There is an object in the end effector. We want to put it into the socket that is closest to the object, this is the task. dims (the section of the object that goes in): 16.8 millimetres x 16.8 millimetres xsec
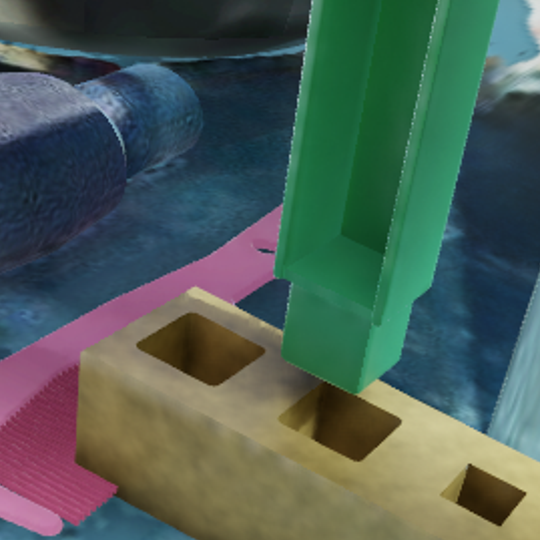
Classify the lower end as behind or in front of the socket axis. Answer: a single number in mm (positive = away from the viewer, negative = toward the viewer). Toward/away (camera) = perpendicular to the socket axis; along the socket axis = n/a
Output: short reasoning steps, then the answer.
Lower end at (340, 361), socket at (341, 420)
Gap along the axis ≈ 5.8 mm
Pushed straight in, it lands at (334, 386)
Its miss has a component of 31.2 px away from the viewer
Scale that way ≈ 3.14 px/mm
Offset = 31.2 / 3.14 = 9.9 mm
Final answer: 9.9

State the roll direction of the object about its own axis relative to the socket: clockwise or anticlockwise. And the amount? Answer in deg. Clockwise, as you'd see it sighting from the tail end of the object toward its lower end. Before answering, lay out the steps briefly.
Across its lower end, its midline runs from (301, 342) to (379, 381)
Matched to the socket, that would run from (301, 342) to (379, 381)
So it's rolled about 0°
Final answer: 0°

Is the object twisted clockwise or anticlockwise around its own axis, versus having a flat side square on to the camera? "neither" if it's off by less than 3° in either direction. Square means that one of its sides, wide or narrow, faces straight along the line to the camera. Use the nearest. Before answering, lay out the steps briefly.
Across its lower end, its midline runs from (301, 342) to (379, 381)
Square to the camera, that would run from (294, 351) to (385, 371)
So it's rolled about 25° clockwise
Final answer: clockwise

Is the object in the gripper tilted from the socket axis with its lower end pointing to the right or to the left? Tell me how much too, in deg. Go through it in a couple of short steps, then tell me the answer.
Lower end at (340, 361)
50 mm back along its center line: (390, 103)
If it were straight, that would be at (395, 104)
The difference has a component of 5.3 px to the left
At about 6.47 px/mm, that's 5.3 / 6.47 = 0.8 mm
Its tail end leans asin(0.8 / 50) = 1° that way, so its lower end points to the right
Final answer: right, 1°
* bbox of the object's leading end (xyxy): [276, 324, 401, 400]
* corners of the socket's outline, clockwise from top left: (274, 419), (325, 379), (405, 420), (358, 463)
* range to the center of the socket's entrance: 22.3 cm
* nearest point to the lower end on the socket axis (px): (347, 394)
